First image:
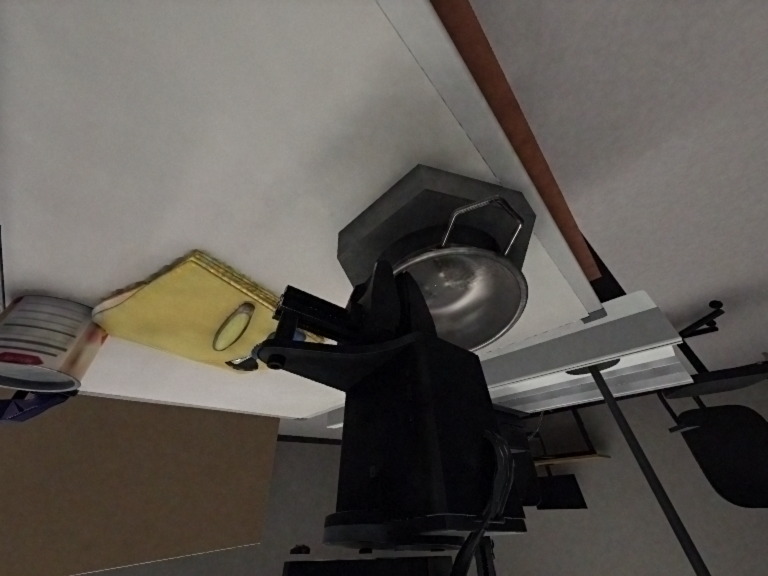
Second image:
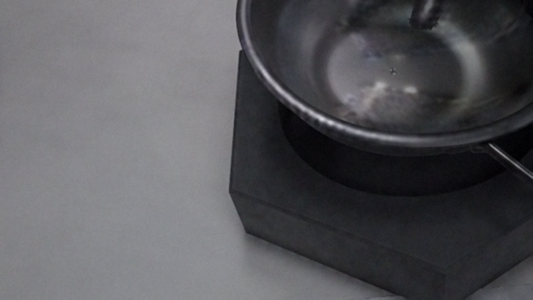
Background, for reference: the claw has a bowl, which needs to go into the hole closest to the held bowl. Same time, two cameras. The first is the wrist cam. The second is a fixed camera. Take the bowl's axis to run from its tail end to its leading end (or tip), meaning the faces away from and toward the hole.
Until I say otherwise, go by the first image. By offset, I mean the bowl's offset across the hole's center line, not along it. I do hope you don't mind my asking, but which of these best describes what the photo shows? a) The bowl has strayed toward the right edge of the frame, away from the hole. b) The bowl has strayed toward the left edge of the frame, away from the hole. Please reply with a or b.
b
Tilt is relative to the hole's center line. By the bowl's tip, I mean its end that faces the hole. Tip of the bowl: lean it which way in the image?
Right
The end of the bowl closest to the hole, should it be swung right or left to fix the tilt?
It should be swung right.
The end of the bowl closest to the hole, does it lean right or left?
It leans left.
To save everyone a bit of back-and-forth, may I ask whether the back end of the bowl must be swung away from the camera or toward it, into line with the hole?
Away
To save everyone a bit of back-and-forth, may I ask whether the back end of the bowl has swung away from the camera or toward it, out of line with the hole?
Toward
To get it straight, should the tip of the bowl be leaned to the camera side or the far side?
Lean it 10° to the camera side.
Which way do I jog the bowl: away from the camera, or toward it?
toward
